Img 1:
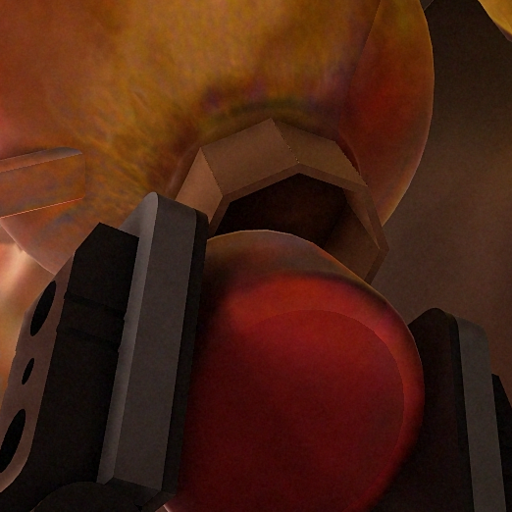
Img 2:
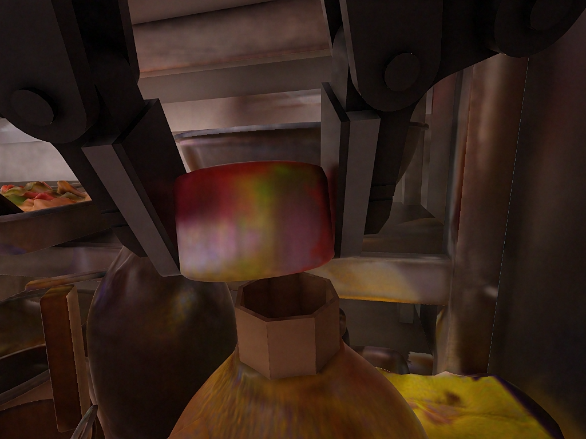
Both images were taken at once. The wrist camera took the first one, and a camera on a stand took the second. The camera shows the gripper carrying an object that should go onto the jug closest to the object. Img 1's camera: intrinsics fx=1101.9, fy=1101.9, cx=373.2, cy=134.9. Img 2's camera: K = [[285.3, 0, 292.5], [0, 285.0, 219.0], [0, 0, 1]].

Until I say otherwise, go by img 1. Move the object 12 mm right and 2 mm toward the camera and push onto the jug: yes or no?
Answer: No. Tilt the object's rear end 9° left and 10° away from the camera, pivoting on its leading end. Then make that move, and slide it straight on.
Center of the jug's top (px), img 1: (292, 257)
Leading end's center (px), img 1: (243, 355)
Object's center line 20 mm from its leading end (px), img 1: (292, 416)
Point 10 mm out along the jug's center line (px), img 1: (311, 293)
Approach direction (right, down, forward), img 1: [-0.32, -0.39, 0.86]
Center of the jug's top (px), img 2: (286, 291)
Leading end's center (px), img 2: (260, 265)
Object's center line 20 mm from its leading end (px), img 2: (253, 182)
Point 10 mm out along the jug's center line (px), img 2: (284, 259)
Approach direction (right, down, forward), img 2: [0.05, 0.97, 0.23]
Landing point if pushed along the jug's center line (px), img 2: (264, 313)
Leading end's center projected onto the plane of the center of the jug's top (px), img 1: (224, 305)
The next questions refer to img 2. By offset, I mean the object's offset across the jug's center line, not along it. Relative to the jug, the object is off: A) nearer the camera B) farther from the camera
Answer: A
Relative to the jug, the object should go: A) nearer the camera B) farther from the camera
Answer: B
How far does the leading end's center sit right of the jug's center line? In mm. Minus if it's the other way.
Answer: -6
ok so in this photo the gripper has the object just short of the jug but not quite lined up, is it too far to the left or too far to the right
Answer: too far to the left
